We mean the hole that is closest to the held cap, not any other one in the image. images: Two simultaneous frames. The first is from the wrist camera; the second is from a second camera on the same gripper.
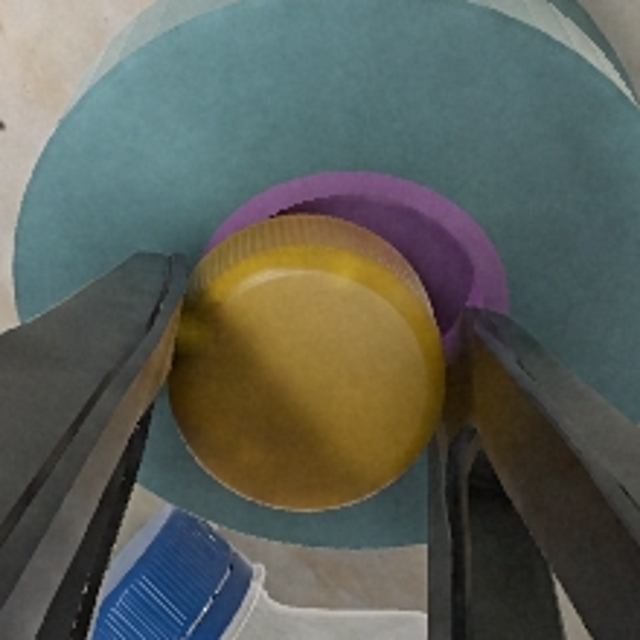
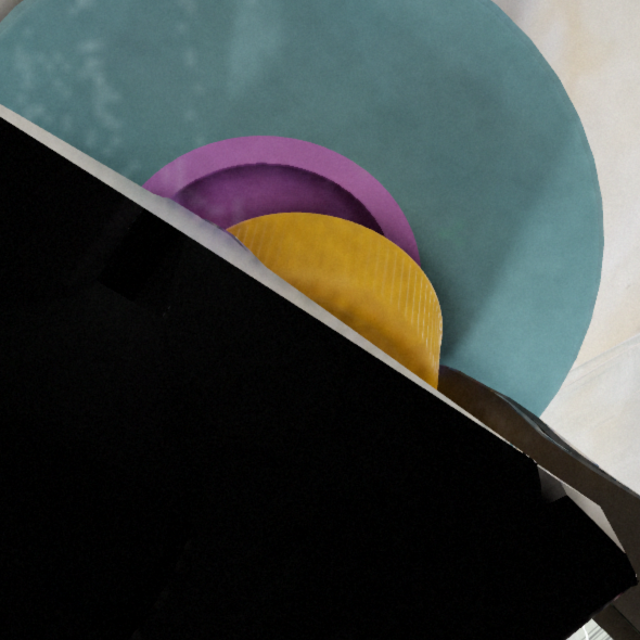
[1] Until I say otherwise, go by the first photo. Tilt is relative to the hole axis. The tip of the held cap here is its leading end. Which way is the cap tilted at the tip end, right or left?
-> Left

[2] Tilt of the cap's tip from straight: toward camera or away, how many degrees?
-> Away, 15°

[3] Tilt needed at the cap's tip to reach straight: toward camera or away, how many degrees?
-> Toward, 15°

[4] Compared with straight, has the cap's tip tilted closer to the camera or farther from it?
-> Farther from the camera.

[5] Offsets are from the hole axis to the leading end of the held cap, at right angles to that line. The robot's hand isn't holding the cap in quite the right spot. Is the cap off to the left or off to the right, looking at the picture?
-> It's off to the left.

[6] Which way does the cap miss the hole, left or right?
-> left
